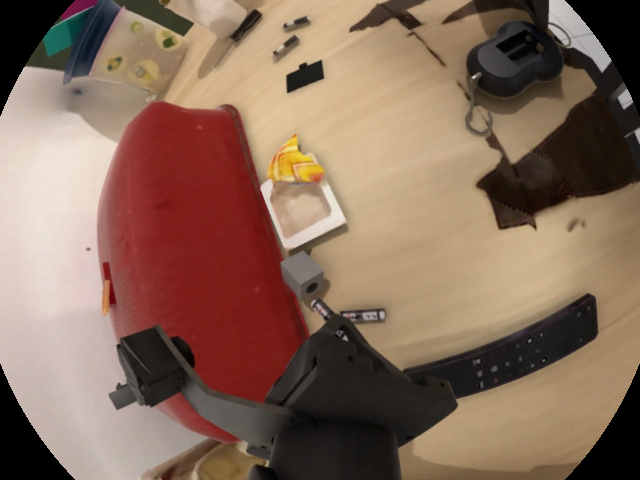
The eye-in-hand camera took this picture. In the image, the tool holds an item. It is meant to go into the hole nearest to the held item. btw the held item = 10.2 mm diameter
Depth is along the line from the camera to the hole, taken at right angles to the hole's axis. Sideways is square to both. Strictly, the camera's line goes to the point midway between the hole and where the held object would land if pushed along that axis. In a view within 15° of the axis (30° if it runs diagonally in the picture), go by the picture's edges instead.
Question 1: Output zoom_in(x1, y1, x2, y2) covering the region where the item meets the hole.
zoom_in(260, 250, 360, 350)
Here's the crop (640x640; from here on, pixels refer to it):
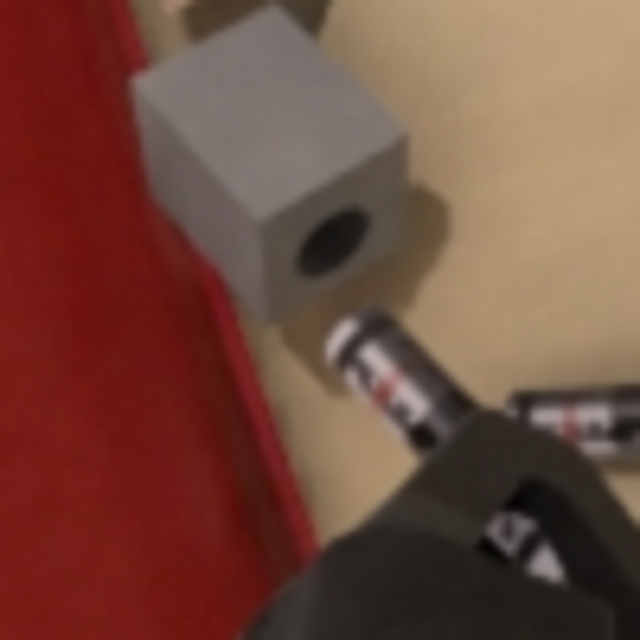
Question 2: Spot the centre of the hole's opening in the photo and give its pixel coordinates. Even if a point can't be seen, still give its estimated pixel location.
(333, 243)
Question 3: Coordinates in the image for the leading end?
(349, 326)
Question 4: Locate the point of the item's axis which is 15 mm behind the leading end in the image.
(423, 404)
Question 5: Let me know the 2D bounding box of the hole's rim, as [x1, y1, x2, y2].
[295, 207, 369, 277]
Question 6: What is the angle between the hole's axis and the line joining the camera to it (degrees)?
60.9°
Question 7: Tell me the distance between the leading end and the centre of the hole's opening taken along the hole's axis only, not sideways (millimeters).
12.2 mm
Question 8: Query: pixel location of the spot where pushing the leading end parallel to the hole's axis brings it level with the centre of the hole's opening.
(294, 266)
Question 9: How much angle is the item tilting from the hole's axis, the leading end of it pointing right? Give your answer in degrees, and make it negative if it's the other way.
0.2
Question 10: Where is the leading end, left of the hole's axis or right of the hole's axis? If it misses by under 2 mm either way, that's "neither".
Left
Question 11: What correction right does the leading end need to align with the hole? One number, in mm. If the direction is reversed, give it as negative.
5.9
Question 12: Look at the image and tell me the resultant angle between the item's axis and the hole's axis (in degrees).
0.3°
